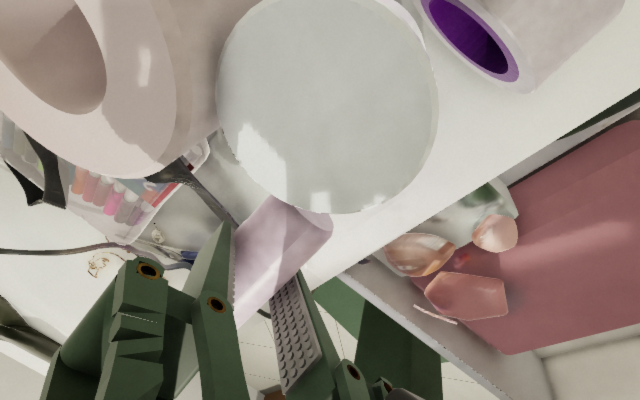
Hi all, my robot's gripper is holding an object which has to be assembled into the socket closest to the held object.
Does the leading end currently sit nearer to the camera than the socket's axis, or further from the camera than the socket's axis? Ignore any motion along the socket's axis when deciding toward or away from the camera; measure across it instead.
further
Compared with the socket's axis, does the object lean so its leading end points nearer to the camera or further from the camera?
further
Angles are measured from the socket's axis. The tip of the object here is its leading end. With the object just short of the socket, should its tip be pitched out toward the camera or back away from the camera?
Out toward the camera
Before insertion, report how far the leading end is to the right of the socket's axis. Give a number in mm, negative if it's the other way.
0
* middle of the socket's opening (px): [466, 38]
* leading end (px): [309, 206]
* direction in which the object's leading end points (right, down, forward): [0.67, -0.69, -0.28]
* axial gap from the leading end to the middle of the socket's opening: 94 mm
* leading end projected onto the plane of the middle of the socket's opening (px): [465, 39]
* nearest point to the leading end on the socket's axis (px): [309, 207]
